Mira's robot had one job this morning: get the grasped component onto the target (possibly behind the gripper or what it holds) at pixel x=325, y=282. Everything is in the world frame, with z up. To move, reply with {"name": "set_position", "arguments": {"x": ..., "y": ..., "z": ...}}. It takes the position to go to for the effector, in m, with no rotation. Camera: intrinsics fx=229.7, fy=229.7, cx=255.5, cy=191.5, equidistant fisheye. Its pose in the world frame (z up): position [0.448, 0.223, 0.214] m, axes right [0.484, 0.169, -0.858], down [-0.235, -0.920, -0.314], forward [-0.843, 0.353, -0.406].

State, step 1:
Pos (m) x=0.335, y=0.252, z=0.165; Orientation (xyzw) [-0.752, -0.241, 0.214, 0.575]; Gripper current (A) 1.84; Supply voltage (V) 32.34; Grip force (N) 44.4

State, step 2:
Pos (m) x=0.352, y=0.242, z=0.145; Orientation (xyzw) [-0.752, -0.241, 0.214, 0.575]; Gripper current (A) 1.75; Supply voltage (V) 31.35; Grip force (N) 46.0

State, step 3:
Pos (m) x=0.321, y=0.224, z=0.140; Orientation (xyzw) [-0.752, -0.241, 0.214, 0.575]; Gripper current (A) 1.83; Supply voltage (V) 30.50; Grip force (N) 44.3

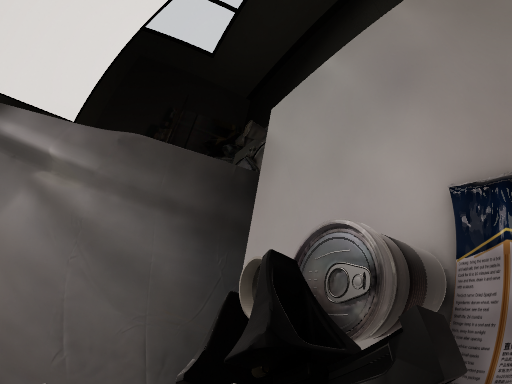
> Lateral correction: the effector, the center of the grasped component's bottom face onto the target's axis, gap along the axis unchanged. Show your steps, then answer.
Now at x=0.321, y=0.224, z=0.140
Move by x=0.032, y=0.008, z=0.000
x: 0.321 + 0.032 = 0.353
y: 0.224 + 0.008 = 0.232
z: 0.140 + 0.000 = 0.140
Answer: {"name": "set_position", "arguments": {"x": 0.353, "y": 0.232, "z": 0.140}}
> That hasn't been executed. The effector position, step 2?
x=0.352, y=0.242, z=0.145
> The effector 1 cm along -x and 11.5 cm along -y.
{"name": "set_position", "arguments": {"x": 0.311, "y": 0.109, "z": 0.140}}
